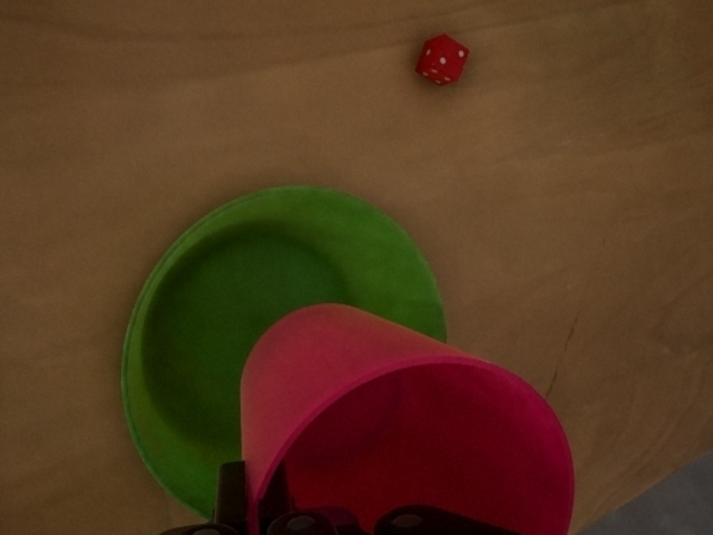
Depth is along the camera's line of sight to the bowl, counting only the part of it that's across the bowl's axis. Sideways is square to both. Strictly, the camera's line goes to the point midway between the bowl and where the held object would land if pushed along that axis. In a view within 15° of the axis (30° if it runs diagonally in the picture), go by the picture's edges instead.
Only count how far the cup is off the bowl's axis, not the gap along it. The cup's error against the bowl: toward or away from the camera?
Away
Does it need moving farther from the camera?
No.
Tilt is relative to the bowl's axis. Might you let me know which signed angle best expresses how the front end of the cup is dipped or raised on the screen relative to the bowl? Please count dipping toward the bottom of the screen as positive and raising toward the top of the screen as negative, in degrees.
-10°
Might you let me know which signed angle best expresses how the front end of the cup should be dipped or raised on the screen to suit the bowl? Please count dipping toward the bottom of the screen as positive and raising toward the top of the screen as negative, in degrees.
+10°
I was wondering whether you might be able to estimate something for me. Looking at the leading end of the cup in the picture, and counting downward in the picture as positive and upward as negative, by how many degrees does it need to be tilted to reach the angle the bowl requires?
+10°
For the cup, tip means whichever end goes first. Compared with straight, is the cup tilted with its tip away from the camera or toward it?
It's tilted with its tip away from the camera.
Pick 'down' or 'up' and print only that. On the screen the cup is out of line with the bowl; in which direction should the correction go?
up
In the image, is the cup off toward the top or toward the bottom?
Bottom
